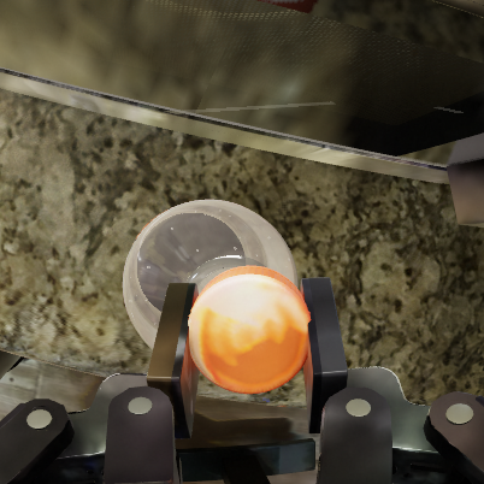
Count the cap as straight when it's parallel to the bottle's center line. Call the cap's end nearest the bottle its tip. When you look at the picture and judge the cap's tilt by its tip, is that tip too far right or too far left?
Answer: The tip is too far right.
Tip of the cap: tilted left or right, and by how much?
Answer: Right by 11.4°
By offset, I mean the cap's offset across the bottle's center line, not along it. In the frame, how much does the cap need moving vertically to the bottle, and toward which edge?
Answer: 0.8 mm, toward the bottom edge
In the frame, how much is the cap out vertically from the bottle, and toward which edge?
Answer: 0.8 mm, toward the top edge
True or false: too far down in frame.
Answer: False
